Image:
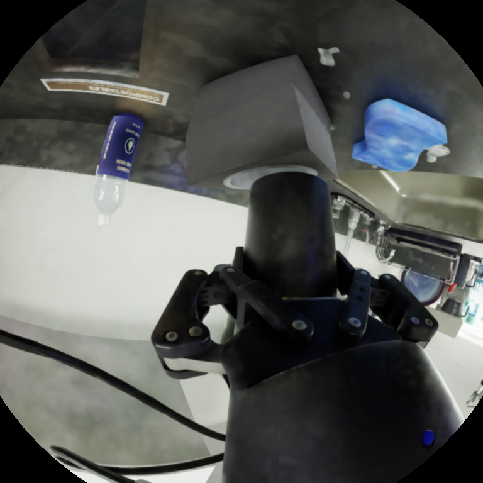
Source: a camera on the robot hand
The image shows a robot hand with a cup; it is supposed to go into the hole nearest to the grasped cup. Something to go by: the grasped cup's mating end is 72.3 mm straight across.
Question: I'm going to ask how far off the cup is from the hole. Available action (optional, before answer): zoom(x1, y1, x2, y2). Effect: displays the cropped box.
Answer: zoom(160, 120, 370, 330)
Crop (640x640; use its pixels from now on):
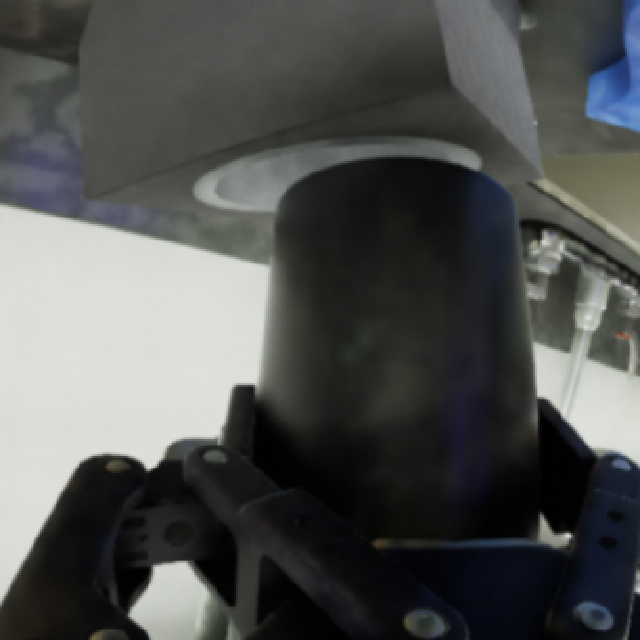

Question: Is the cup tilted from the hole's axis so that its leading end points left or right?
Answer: Right

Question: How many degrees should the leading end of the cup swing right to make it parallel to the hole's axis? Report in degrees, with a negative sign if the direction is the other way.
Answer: -5.8

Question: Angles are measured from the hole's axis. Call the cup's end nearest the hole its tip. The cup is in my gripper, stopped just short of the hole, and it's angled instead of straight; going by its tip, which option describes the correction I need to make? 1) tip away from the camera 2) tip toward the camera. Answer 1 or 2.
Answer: 2

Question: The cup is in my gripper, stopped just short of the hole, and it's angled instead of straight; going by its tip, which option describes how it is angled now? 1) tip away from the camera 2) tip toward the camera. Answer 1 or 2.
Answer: 1

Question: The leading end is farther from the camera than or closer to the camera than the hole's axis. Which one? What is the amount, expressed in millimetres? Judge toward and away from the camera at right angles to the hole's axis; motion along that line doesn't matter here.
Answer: Unclear from this view: probably between 17.0 mm closer and 6.0 mm closer. I'd look again from closer, or from another side.

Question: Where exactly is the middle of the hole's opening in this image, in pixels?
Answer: [337, 181]

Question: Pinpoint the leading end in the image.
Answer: [396, 209]

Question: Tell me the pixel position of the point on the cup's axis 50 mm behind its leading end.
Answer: [396, 382]

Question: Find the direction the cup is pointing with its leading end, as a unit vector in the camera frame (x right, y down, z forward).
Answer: [0.05, -0.99, 0.14]

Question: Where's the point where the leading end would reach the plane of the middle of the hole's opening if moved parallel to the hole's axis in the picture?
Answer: [391, 169]
